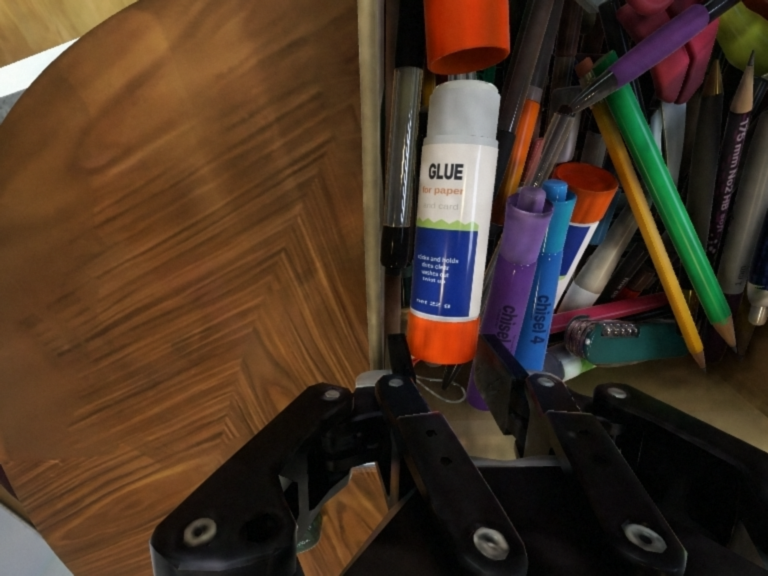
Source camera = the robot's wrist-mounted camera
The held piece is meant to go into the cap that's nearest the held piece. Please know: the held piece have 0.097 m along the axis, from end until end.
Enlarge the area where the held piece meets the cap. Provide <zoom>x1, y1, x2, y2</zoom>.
<zoom>210, 0, 630, 420</zoom>
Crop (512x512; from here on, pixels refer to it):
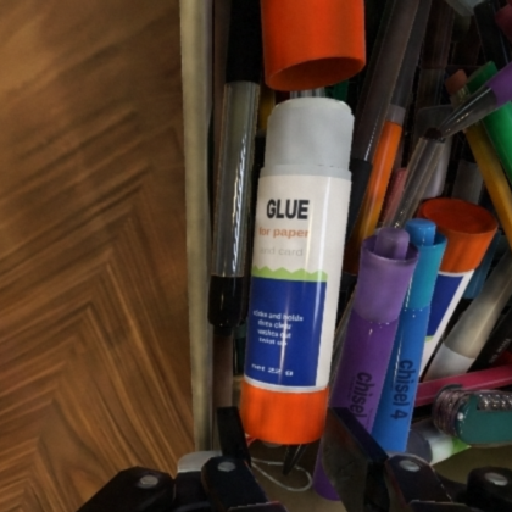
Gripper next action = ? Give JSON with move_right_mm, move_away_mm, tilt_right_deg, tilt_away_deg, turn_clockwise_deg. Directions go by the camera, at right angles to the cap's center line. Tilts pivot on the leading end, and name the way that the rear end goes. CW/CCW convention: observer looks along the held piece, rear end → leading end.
{"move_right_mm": 1.5, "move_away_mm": 0.3, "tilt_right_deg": 9, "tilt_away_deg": 3, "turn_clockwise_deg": 0}
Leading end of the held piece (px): (311, 108)
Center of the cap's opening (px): (314, 75)
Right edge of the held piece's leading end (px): (351, 107)
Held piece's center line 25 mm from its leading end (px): (304, 199)
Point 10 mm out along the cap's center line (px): (317, 113)
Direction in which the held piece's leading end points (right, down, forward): [0.05, -0.98, -0.17]
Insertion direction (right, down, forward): [-0.11, -0.98, -0.19]
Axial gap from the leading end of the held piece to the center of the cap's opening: 8.5 mm
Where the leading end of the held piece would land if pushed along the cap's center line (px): (309, 75)
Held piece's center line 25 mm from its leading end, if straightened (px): (317, 199)
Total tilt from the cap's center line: 9 degrees
